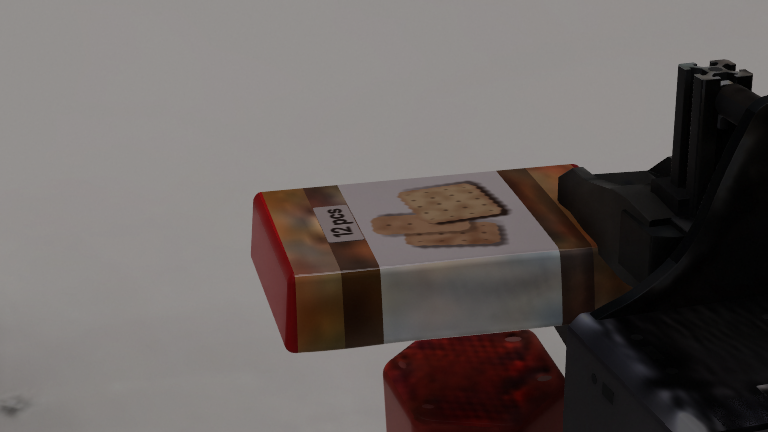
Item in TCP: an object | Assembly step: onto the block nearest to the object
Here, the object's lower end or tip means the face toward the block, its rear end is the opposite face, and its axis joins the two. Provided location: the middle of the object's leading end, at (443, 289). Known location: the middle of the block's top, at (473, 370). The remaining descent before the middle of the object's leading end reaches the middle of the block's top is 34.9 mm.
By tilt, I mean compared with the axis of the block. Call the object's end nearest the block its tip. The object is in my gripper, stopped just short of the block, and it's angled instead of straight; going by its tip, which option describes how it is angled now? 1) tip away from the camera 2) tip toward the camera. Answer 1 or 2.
2
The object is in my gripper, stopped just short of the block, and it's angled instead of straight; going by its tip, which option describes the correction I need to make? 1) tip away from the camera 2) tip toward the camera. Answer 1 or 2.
1
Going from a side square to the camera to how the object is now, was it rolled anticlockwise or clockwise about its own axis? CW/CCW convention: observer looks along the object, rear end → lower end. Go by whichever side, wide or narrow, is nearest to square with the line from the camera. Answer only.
Anticlockwise
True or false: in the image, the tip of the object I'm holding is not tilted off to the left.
False
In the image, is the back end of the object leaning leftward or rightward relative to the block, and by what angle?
Rightward, 3°
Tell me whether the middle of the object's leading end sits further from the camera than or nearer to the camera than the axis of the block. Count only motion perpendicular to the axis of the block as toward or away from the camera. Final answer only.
Nearer
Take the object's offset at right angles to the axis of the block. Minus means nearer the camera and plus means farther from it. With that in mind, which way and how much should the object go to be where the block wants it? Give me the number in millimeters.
+17.3 mm
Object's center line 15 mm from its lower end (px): (444, 223)
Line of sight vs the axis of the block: 53°
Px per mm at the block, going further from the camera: 2.6
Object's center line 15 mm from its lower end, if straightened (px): (441, 229)
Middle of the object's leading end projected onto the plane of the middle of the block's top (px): (448, 418)
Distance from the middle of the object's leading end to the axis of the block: 18.4 mm
